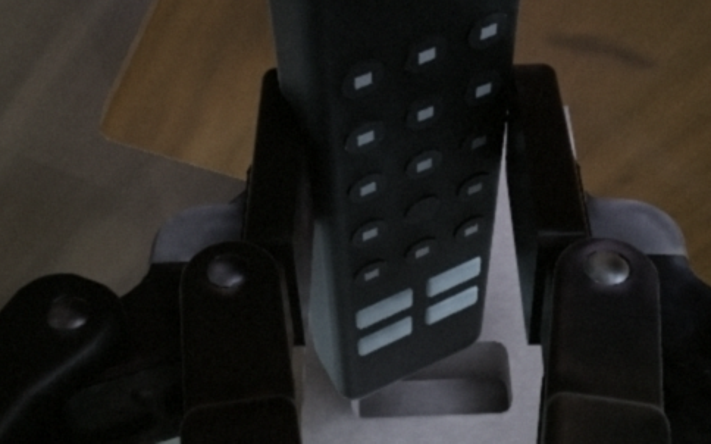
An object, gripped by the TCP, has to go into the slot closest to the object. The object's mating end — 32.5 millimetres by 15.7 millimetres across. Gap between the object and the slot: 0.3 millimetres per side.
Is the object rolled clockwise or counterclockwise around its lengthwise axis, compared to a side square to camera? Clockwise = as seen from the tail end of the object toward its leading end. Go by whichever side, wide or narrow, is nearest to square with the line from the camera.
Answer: counterclockwise

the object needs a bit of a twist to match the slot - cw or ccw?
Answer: cw

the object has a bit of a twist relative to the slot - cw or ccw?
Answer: ccw

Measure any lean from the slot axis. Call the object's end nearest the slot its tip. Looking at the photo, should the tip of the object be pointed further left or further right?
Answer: It should be pointed further right.

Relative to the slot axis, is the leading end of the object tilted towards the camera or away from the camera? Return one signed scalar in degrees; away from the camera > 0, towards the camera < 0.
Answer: +1

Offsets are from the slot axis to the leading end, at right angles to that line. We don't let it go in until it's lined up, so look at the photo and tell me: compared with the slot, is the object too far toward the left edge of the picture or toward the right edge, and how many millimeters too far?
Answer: Toward the left edge, 5.7 mm

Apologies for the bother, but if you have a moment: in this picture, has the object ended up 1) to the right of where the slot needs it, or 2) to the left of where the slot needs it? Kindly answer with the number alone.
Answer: 2

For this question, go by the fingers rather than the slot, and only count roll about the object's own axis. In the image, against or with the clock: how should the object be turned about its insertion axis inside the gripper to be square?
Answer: with the clock

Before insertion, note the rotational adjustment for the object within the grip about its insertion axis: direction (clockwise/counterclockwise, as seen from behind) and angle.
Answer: Clockwise, 28°

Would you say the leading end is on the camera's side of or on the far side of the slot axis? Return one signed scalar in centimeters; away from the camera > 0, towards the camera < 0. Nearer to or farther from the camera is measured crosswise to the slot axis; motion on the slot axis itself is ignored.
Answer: +0.39

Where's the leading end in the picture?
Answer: [398, 347]

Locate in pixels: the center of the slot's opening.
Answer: [430, 379]

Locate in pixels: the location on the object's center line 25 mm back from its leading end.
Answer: [398, 283]

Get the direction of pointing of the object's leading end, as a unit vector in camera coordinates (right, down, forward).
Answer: [0.04, 0.62, 0.78]

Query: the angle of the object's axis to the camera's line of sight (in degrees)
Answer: 28

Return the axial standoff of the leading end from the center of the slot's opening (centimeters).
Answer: 0.80

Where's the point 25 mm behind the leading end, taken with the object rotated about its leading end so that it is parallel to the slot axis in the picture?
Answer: [389, 282]

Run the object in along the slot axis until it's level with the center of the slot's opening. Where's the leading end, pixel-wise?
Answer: [401, 365]
